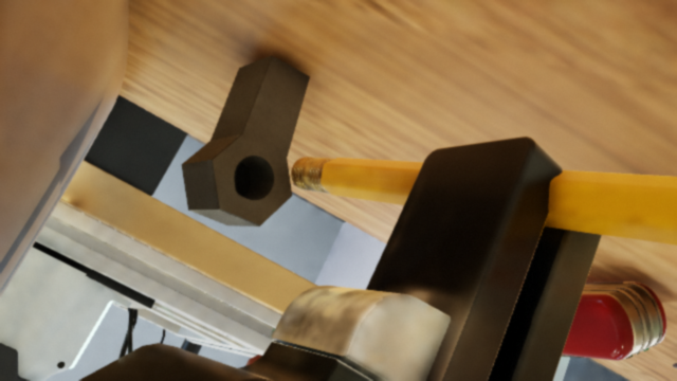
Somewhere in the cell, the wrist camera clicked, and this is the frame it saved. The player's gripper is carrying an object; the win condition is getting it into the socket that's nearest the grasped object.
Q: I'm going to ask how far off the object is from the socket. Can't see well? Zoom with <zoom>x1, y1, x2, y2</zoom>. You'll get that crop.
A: <zoom>200, 30, 430, 260</zoom>
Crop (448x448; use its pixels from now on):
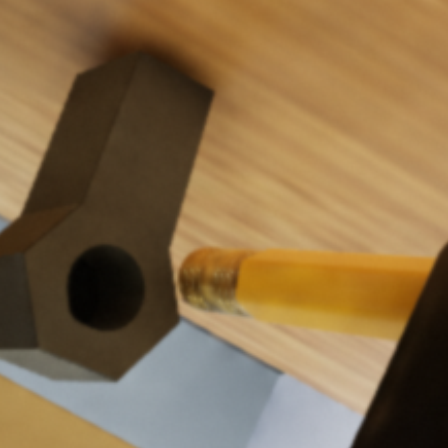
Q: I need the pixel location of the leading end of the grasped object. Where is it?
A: (205, 280)
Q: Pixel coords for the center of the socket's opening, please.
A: (105, 289)
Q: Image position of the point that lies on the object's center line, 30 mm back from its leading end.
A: (355, 294)
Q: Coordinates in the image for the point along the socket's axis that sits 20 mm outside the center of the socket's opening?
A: (191, 280)
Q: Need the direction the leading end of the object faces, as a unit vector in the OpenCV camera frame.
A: [-0.51, -0.07, 0.86]
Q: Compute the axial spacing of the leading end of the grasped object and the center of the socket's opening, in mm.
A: 15 mm
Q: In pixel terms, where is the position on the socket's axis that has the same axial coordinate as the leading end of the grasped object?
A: (166, 283)
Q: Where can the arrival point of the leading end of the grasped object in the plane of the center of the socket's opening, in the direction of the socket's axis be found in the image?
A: (141, 286)
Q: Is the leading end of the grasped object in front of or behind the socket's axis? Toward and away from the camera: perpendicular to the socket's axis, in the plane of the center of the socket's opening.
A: Behind
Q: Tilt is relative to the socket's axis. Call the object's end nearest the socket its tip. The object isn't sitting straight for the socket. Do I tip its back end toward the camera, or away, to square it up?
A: Away
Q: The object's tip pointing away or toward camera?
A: away
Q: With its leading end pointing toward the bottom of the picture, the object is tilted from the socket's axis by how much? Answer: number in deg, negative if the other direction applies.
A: -5
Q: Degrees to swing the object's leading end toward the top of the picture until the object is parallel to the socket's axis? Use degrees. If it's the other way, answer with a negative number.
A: -5
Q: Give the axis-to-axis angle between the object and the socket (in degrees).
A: 7 degrees
